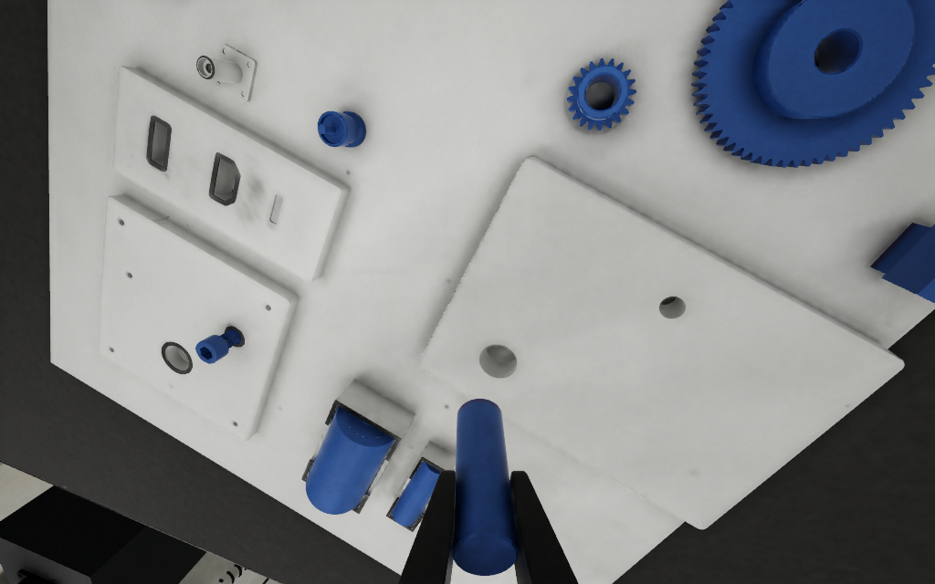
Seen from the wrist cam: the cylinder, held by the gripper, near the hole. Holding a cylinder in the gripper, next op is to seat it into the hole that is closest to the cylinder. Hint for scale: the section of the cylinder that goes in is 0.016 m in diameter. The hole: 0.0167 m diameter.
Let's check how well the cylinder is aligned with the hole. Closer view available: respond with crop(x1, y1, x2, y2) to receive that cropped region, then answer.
crop(310, 290, 580, 560)
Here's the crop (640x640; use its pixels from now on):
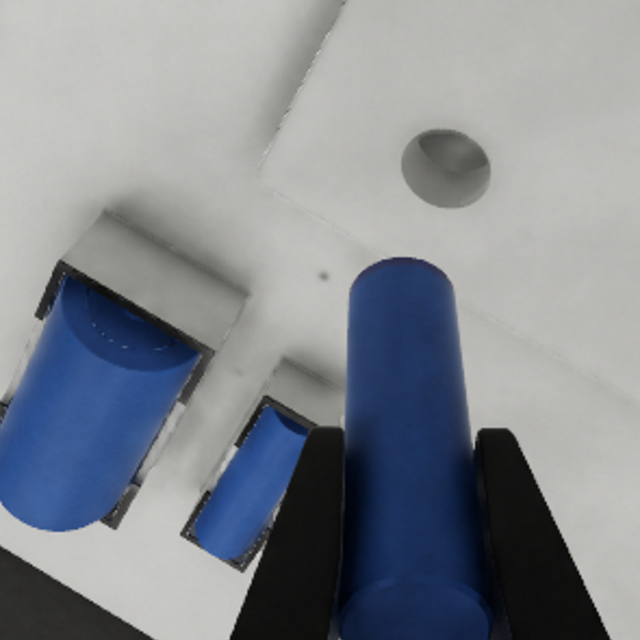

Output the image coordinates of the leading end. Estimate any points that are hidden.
(401, 297)

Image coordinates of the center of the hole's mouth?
(445, 169)

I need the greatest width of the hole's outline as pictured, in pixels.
91 px

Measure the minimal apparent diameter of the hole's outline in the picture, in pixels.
76 px

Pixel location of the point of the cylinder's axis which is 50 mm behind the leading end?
(417, 627)

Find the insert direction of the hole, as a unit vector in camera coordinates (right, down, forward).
[0.25, -0.35, 0.90]

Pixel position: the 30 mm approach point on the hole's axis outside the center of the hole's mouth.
(411, 264)

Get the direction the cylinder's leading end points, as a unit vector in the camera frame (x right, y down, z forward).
[0.00, -0.40, 0.92]

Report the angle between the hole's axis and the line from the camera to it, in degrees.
32.0°

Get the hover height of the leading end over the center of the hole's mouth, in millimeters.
38 mm

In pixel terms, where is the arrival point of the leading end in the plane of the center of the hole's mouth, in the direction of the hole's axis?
(446, 169)

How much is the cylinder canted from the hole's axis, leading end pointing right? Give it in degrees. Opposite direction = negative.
-14.6

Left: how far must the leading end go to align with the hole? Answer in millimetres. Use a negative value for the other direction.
0

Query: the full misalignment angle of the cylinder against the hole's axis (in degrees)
14.7°
